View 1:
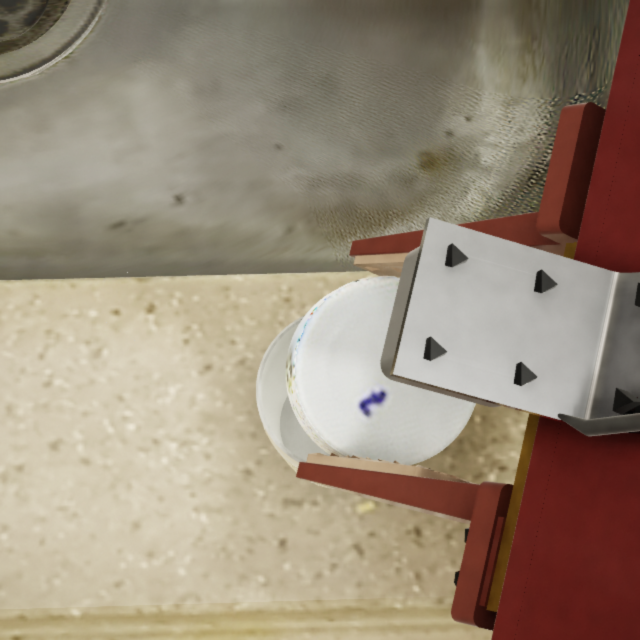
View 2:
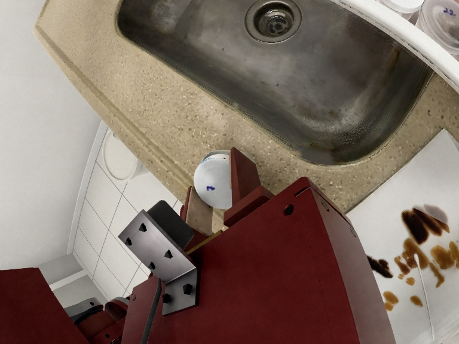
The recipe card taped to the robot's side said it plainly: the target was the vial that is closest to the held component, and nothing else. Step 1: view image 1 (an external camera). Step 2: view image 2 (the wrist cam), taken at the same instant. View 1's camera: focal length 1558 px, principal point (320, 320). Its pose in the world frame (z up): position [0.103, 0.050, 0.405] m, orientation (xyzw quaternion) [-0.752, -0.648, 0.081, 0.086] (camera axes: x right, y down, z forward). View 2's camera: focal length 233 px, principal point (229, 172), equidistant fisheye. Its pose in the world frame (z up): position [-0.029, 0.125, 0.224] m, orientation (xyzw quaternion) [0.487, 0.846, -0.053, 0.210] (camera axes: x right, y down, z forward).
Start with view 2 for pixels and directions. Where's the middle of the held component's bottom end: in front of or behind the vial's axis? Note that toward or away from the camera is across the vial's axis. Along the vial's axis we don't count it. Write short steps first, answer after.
Leading end at (223, 179), vial at (218, 173)
Gap along the axis ≈ 7.5 mm
Pushed straight on, it lands at (227, 178)
Its miss has a component of 7.0 px toward the viewer
Scale that way ≈ 1.08 px/mm
Offset = 7.0 / 1.08 = 6.5 mm
=> In front

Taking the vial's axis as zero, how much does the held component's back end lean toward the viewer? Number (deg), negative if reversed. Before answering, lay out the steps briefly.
Leading end at (223, 179)
10 mm back along its center line: (218, 184)
If it were straight, that would be at (217, 181)
The difference has a component of 0.4 px toward the viewer
At about 1.17 px/mm, that's 0.4 / 1.17 = 0.3 mm
Its back end leans asin(0.3 / 10) = 2° that way, so its leading end points away from the viewer
=> 2

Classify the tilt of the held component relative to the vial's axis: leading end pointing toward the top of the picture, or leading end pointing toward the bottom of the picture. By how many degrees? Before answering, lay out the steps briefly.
Leading end at (223, 179)
10 mm back along its center line: (218, 184)
If it were straight, that would be at (217, 181)
The difference has a component of 3.2 px toward the bottom of the picture
At about 1.33 px/mm, that's 3.2 / 1.33 = 2.4 mm
Its back end leans asin(2.4 / 10) = 14° that way, so its leading end points toward the top of the picture
=> Up, 14°

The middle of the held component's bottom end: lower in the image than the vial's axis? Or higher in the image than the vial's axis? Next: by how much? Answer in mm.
Lower, 6.0 mm
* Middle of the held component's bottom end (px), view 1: (378, 374)
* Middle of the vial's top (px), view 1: (340, 389)
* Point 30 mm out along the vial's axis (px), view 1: (340, 362)
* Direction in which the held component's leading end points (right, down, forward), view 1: [-0.20, 0.12, 0.97]
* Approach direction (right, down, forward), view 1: [0.01, 0.23, 0.97]
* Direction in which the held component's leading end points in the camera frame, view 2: [0.30, -0.33, 0.89]
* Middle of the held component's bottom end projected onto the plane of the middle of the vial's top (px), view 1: (377, 381)
